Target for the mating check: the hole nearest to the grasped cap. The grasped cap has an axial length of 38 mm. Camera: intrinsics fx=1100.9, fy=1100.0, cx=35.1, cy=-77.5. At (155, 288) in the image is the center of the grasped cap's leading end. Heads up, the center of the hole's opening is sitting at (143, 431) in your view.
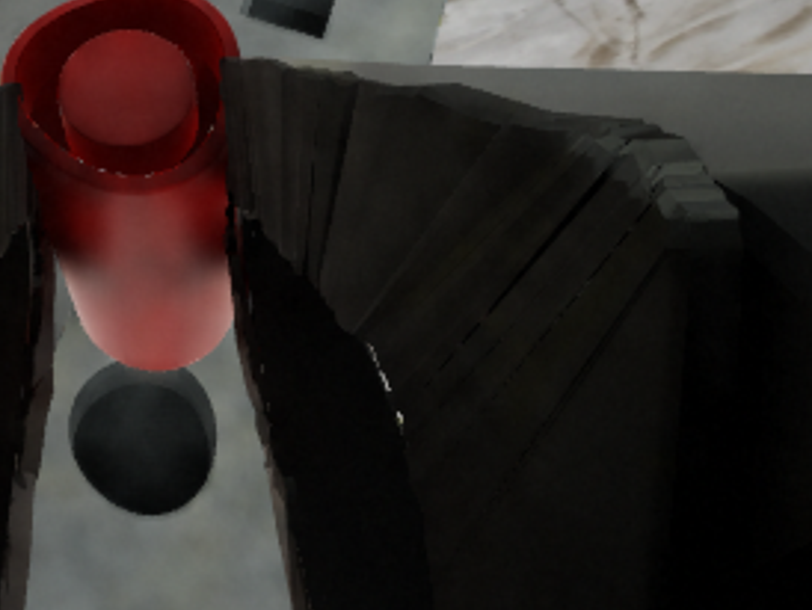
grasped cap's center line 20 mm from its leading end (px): (141, 192)
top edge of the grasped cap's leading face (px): (150, 211)
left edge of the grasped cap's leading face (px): (73, 292)
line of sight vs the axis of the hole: 12°
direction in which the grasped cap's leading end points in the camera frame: [0.14, 0.64, 0.75]
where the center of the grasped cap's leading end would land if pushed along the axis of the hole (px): (144, 434)
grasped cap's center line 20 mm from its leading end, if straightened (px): (161, 207)
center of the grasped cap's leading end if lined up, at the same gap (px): (153, 284)
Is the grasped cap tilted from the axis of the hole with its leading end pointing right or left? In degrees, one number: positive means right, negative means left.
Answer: 4
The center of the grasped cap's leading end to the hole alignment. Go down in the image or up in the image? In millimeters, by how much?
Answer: 0.4 mm up
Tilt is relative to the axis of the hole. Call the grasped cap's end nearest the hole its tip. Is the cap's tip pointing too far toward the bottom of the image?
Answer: Yes
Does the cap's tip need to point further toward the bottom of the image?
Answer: No
